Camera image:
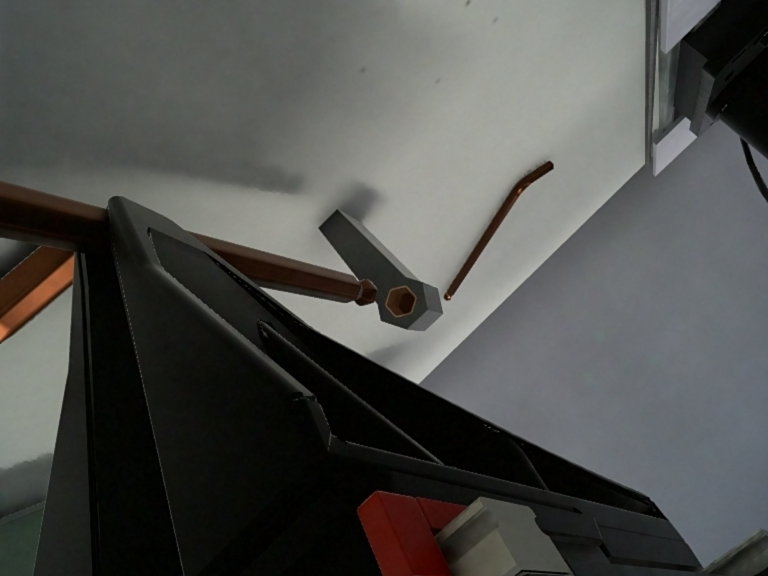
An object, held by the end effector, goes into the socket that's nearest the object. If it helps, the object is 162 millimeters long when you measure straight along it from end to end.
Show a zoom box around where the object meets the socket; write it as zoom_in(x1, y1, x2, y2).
zoom_in(310, 230, 440, 360)
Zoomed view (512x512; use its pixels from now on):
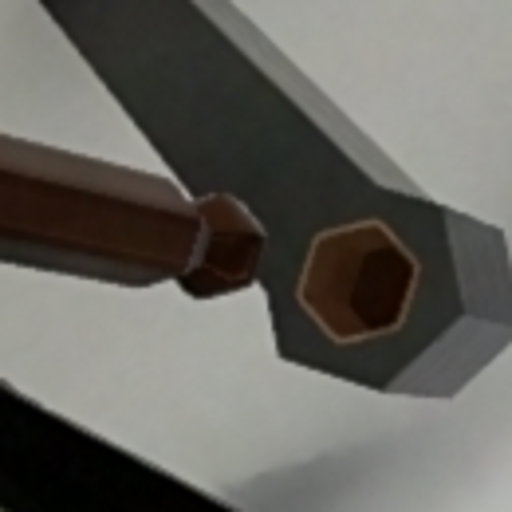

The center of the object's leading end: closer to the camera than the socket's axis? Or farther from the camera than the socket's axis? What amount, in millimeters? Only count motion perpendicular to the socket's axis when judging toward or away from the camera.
farther, 3.4 mm

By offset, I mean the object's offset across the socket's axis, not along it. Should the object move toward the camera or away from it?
toward

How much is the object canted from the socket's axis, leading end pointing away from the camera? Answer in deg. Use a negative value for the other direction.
-13

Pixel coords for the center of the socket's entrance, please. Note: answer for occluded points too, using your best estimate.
(357, 281)

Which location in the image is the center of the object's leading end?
(237, 253)

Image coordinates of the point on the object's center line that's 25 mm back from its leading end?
(62, 210)

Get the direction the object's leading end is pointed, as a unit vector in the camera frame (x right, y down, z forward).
[0.48, 0.13, 0.87]

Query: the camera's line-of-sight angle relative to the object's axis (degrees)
31°

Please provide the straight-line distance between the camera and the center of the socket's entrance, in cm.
22.0 cm

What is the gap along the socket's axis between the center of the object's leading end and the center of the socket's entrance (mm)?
25.1 mm

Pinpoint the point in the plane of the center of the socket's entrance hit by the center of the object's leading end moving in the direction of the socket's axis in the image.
(322, 274)

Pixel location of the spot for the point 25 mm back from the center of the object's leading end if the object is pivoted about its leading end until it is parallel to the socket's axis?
(130, 225)
